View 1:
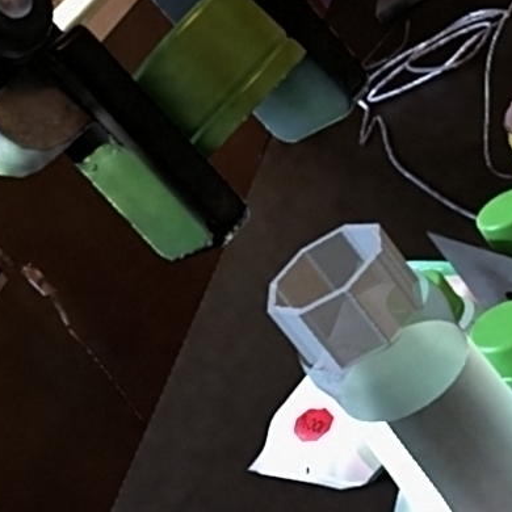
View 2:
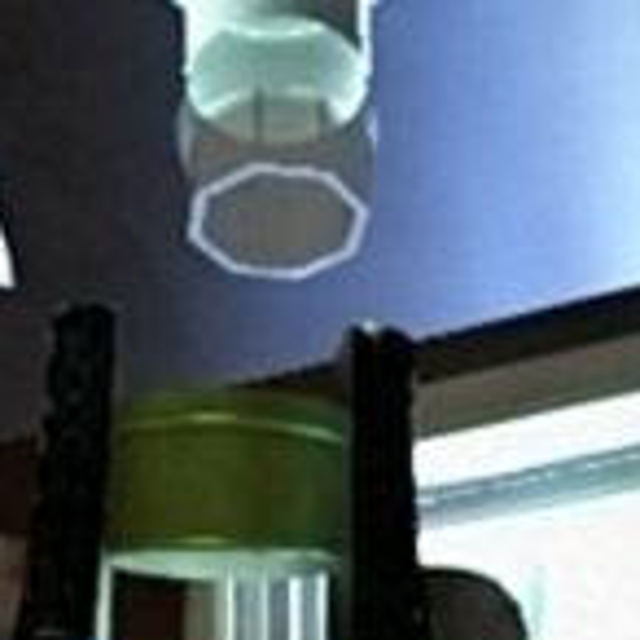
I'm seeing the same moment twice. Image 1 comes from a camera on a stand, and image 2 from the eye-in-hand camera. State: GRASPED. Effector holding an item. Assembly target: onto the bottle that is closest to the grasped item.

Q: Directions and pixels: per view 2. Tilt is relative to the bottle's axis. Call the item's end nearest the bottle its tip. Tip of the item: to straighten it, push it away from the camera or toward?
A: Away
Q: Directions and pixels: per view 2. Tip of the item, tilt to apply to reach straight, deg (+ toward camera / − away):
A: -16°
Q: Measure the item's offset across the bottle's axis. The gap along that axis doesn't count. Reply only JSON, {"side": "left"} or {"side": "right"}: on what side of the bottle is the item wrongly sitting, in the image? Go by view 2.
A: {"side": "left"}
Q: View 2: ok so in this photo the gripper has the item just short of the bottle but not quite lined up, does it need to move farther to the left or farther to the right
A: farther to the right
